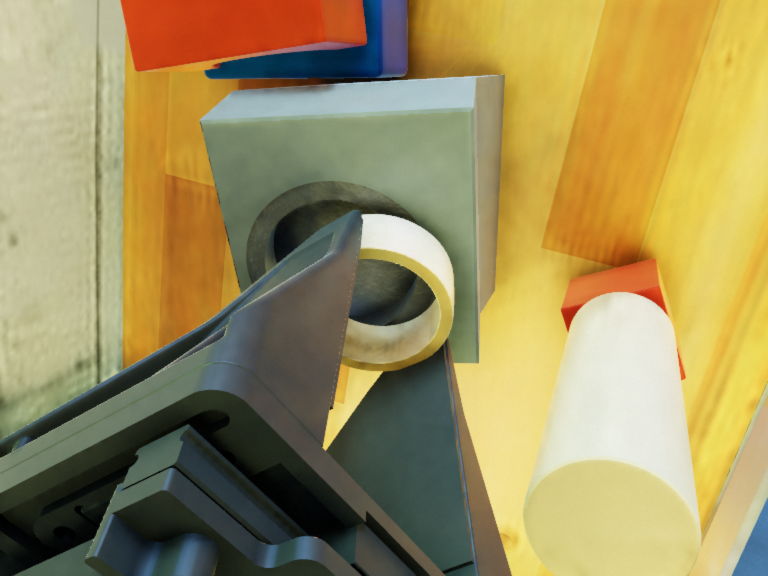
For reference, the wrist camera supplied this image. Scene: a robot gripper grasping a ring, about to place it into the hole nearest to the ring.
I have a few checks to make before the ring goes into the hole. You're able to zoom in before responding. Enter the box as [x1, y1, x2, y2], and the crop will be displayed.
[150, 80, 570, 500]
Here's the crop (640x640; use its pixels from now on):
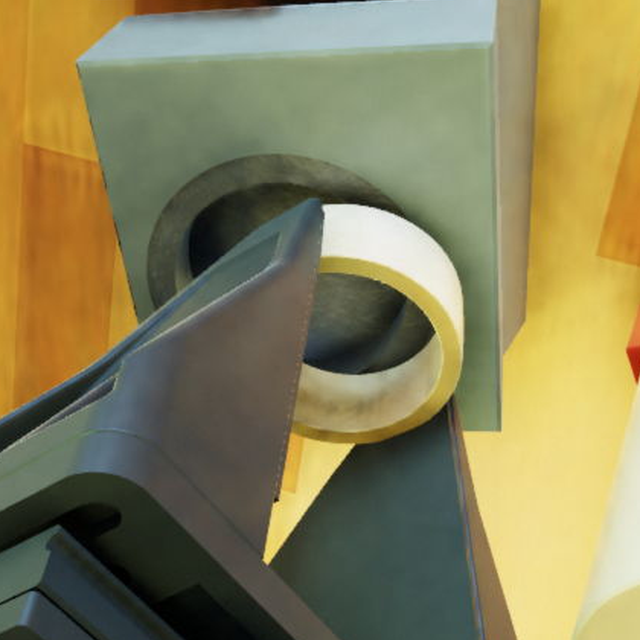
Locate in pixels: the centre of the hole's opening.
x=289, y=290
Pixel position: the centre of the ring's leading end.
x=347, y=301
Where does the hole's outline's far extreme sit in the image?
x=262, y=379
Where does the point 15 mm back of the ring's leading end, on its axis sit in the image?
x=339, y=356
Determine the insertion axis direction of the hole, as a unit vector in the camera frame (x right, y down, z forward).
[0.13, -0.53, 0.84]
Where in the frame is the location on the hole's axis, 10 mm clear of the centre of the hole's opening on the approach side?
x=278, y=320
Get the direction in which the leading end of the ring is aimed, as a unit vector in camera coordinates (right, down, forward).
[0.08, -0.60, 0.79]
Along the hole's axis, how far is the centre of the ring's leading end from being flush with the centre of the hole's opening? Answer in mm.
3.0 mm
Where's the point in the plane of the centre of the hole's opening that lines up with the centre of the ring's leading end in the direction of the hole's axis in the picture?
x=350, y=293
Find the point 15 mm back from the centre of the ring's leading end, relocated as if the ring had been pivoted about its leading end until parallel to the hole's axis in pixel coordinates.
x=334, y=350
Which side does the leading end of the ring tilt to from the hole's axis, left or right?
Left
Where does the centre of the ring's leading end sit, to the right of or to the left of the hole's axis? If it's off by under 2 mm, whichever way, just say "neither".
Right
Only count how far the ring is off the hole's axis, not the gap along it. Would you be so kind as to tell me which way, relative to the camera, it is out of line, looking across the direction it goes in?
Toward the camera
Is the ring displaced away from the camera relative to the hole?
No
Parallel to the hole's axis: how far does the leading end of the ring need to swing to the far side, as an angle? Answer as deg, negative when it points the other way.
3.9
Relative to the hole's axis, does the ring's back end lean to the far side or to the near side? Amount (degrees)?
Far side, 3.9°
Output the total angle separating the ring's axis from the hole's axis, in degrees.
5.8°
